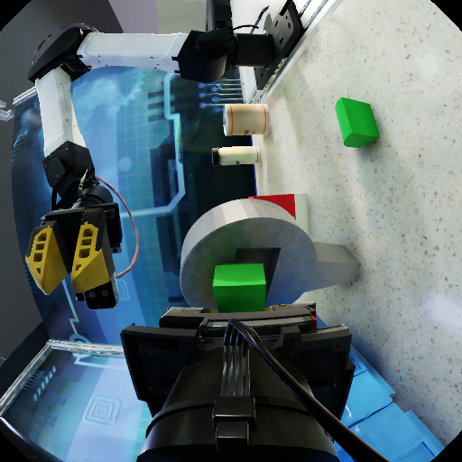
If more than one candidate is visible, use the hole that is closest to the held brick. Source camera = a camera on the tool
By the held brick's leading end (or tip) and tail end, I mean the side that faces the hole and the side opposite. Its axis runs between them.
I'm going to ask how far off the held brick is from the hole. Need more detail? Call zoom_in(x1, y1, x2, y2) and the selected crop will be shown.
zoom_in(180, 220, 310, 350)
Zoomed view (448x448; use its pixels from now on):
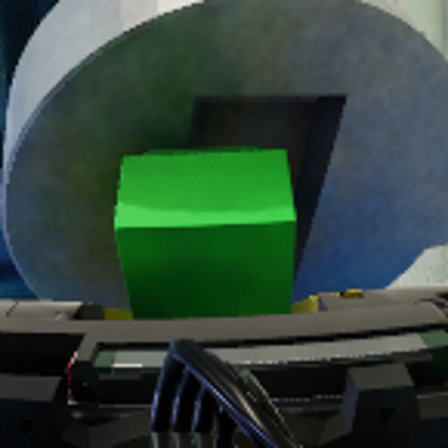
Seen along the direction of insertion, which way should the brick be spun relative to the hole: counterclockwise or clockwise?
It should be spun clockwise.
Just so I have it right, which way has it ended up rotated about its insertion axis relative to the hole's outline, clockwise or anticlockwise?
Anticlockwise
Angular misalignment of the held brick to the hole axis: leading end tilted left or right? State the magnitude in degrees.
10 deg right
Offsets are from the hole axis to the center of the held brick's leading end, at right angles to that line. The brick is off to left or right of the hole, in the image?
Left
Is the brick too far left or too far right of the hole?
left
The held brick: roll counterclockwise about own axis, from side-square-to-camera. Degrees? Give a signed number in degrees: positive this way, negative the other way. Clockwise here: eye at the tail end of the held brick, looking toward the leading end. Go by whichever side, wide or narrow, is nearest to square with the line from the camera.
2
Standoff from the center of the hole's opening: 3.0 mm
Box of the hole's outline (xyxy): [166, 94, 347, 308]
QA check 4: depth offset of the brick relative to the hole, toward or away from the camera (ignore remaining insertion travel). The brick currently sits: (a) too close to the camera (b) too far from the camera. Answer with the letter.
b
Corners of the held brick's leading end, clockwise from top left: [138, 149], [270, 143], [267, 317], [163, 321]
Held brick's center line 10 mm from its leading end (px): [211, 278]
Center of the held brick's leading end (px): [211, 244]
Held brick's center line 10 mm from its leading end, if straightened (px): [219, 277]
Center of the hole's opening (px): [249, 213]
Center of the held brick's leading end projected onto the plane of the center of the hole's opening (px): [208, 235]
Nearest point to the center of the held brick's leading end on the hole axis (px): [252, 222]
